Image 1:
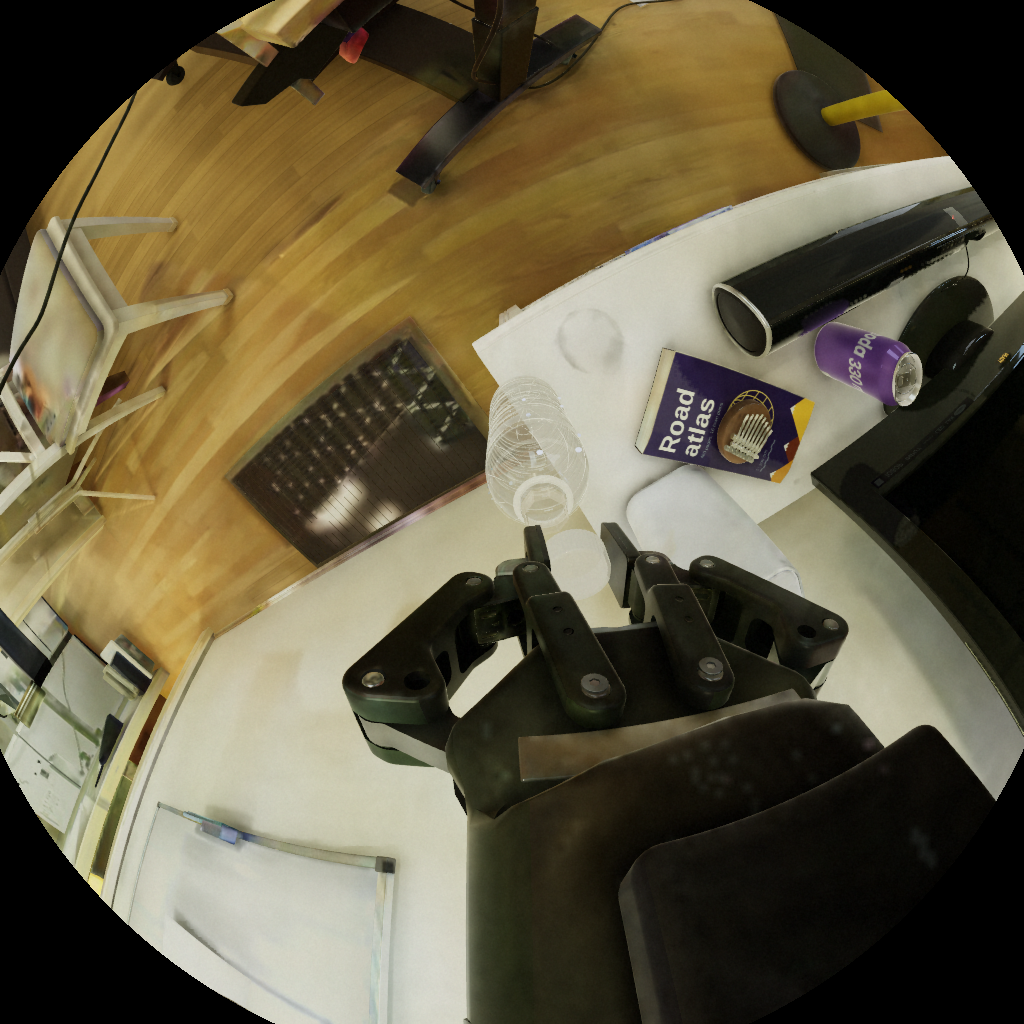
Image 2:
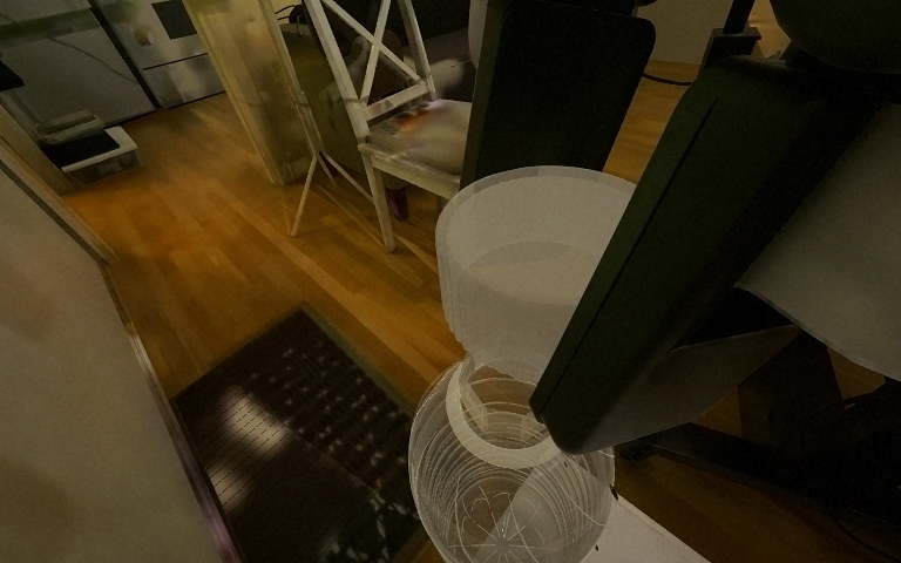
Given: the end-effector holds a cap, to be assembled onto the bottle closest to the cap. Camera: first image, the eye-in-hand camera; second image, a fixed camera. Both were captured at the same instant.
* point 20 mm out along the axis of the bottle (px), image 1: (550,540)
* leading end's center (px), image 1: (572,556)
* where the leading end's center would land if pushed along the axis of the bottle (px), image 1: (562,515)
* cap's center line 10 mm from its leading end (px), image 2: (549,241)
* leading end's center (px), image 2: (542,295)
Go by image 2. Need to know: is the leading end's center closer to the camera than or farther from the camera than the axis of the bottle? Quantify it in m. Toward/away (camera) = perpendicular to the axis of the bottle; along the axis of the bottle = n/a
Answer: closer, 0.0072 m
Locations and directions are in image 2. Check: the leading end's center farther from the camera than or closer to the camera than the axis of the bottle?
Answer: closer
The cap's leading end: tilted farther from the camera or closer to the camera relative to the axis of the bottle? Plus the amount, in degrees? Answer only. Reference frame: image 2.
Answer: 0°
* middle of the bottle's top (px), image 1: (545,516)
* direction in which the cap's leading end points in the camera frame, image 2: [0.08, 0.72, 0.69]
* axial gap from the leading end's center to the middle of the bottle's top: 0.0325 m
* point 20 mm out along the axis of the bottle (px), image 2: (514,311)
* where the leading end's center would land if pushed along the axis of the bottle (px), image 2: (528,403)
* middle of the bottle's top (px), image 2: (511,370)
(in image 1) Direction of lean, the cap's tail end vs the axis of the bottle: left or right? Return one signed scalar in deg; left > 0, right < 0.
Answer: 0
